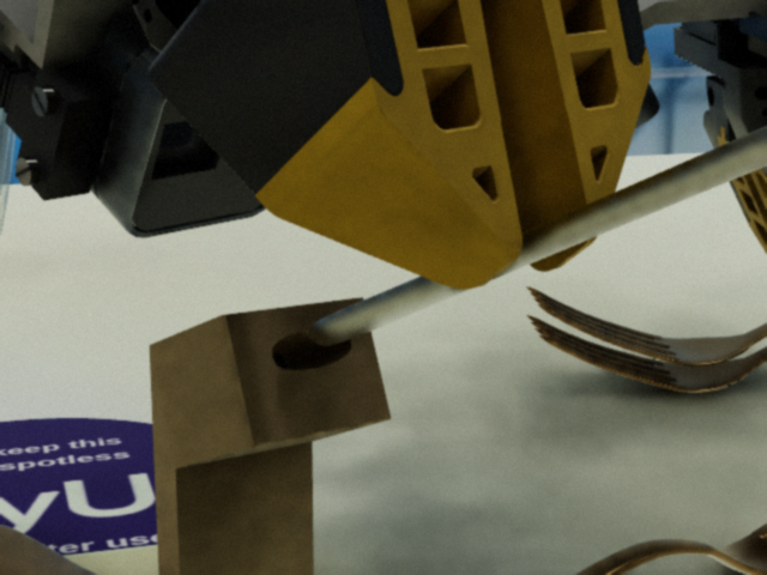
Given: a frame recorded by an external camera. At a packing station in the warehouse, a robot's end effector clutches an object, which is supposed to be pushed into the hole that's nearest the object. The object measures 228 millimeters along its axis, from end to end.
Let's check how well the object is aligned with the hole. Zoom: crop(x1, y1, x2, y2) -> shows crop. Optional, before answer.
crop(210, 160, 460, 410)
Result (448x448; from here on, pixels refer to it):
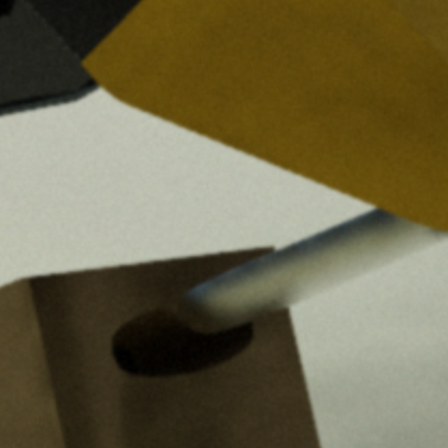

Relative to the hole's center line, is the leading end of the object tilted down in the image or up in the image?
Down

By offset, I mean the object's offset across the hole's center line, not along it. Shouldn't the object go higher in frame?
No

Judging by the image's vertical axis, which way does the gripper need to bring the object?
Down
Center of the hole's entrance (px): (183, 338)
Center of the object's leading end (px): (206, 311)
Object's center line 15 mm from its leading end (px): (291, 275)
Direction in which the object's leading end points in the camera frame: [-0.61, 0.27, 0.74]
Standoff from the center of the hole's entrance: 5.1 mm
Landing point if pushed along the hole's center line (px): (178, 322)
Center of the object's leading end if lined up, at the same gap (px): (211, 328)
